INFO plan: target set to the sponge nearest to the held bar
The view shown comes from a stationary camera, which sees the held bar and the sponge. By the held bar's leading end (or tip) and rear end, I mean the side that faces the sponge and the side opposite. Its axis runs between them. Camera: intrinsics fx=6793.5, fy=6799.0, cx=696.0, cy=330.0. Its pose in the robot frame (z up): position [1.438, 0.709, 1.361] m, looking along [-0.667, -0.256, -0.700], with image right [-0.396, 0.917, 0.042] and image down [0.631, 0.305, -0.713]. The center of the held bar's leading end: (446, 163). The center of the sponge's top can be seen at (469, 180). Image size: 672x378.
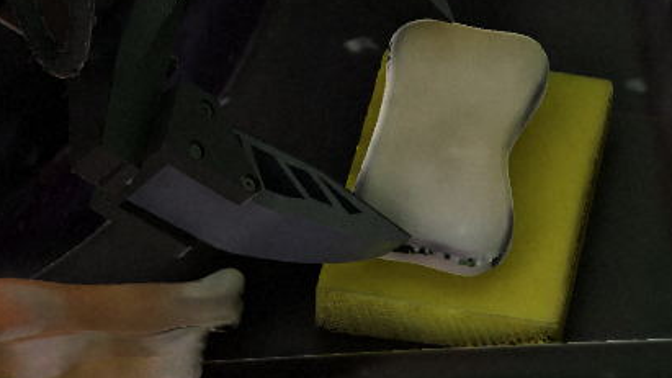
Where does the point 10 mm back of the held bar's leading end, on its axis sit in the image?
(449, 140)
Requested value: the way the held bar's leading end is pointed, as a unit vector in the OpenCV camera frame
[-0.10, 0.63, 0.77]
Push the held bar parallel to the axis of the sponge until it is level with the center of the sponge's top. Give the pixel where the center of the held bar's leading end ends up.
(446, 185)
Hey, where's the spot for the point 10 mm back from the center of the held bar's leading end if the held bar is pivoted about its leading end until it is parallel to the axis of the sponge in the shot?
(447, 138)
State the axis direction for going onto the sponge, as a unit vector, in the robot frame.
[0.00, 0.00, -1.00]
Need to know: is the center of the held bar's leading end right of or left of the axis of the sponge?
Left
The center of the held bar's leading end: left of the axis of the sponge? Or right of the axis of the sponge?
Left
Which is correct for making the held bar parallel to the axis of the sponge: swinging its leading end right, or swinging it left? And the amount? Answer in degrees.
Right, 3°
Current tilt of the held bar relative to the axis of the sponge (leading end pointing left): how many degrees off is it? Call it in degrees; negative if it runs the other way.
3
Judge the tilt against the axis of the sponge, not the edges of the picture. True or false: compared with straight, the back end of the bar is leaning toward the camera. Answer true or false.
true
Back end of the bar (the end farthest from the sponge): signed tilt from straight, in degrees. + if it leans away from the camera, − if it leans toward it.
-6°
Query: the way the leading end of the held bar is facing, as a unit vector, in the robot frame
[-0.08, -0.10, -0.99]
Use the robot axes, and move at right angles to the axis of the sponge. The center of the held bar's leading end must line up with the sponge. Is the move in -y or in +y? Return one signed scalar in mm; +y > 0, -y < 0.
5.3
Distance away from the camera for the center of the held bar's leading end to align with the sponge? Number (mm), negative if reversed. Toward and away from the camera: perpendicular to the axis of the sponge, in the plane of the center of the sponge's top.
2.3
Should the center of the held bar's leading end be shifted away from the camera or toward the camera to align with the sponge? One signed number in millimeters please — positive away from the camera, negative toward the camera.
2.3
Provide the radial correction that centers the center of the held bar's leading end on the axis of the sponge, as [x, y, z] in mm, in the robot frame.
[-4.9, 5.3, 0.0]
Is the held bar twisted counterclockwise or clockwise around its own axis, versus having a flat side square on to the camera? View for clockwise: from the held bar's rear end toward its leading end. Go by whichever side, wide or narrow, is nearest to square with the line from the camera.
Clockwise
